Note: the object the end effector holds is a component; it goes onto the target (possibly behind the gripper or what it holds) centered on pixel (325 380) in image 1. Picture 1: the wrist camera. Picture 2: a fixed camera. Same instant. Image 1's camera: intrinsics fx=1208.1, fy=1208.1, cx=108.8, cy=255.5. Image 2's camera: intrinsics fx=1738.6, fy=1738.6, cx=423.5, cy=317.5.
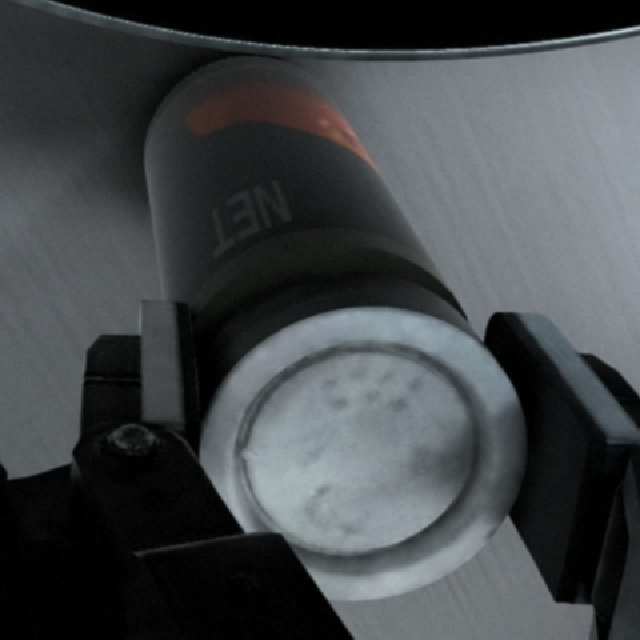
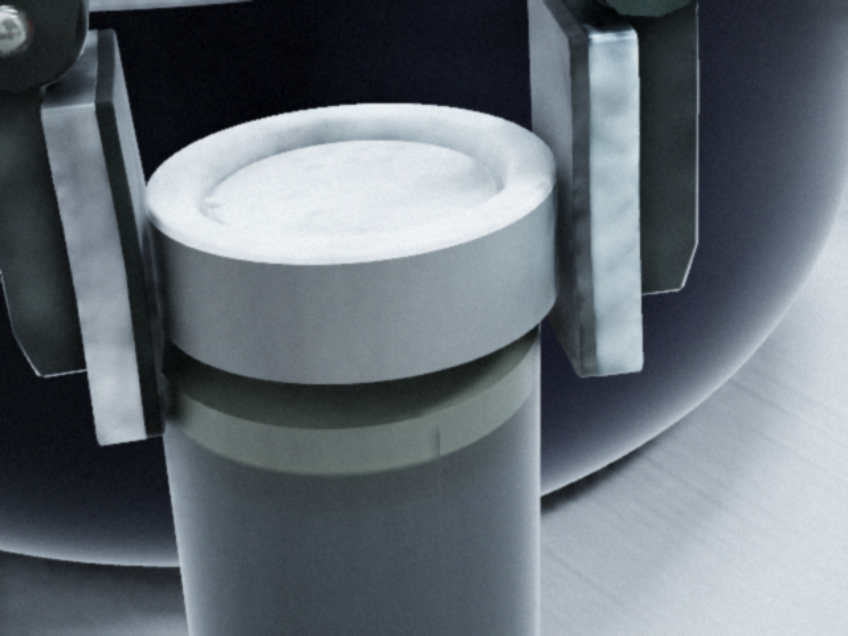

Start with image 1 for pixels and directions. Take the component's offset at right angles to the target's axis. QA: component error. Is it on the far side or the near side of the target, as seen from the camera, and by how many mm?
Far side, 2.7 mm

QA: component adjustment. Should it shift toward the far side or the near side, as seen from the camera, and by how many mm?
Near side, 2.7 mm

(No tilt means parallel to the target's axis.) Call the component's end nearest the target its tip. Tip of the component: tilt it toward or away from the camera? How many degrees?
Toward, 5°

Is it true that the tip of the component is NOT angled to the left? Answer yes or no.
no

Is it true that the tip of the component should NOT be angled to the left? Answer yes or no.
yes
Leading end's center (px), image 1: [341, 414]
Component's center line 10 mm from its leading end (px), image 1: [356, 451]
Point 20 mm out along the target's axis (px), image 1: [354, 468]
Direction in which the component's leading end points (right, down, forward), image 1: [-0.01, -0.34, 0.94]
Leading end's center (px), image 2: [359, 289]
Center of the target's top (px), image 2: [345, 317]
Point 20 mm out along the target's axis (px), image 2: [331, 143]
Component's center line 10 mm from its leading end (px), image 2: [351, 198]
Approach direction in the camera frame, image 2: [0.04, 0.85, 0.52]
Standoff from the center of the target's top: 4.5 mm
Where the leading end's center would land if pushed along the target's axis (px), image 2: [362, 327]
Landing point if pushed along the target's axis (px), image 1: [335, 395]

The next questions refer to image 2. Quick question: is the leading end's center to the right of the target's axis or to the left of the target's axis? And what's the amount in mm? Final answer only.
Right, 1.6 mm

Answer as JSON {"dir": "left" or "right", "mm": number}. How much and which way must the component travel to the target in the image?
{"dir": "left", "mm": 1.6}
